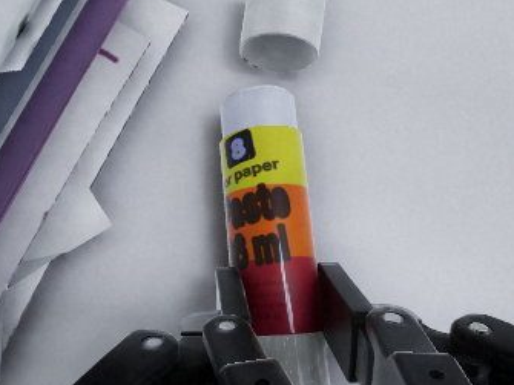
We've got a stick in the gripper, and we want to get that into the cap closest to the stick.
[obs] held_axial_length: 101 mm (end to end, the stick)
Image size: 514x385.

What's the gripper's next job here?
Swing the stick's back end 13° left, pivoting on its leading end. Move the stick 6 mm right and 1 mm towards the camera. Then push it straight in.
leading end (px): (256, 99)
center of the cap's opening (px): (278, 54)
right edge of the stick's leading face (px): (289, 96)
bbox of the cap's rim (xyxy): [241, 34, 315, 71]
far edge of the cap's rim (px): (275, 71)
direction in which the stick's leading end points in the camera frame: [-0.06, -0.98, 0.20]
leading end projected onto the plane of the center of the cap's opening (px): (263, 54)
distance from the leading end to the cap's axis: 6 mm
